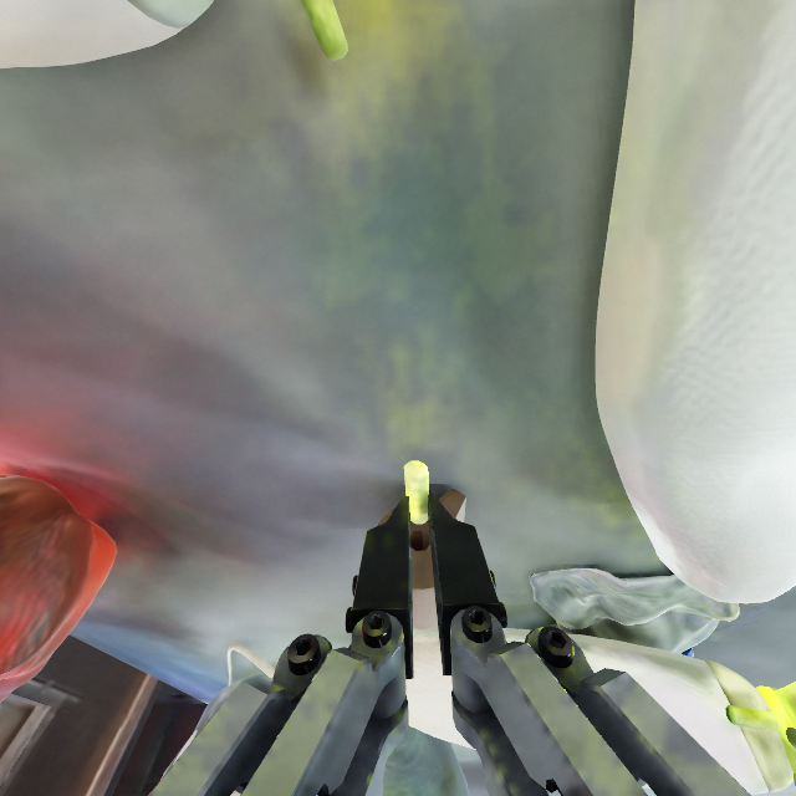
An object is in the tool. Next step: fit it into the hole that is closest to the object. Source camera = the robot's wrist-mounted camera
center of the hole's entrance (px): (419, 540)
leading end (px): (418, 517)
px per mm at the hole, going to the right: 2.3
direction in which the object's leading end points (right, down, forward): [0.07, 0.82, 0.57]
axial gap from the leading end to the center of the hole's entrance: 19.0 mm
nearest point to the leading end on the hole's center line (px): (418, 514)
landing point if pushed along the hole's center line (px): (420, 543)
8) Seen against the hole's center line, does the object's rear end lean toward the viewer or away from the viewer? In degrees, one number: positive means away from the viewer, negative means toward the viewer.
0.6
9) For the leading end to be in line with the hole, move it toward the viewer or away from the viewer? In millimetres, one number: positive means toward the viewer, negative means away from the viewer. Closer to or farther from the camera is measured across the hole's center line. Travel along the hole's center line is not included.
-1.6
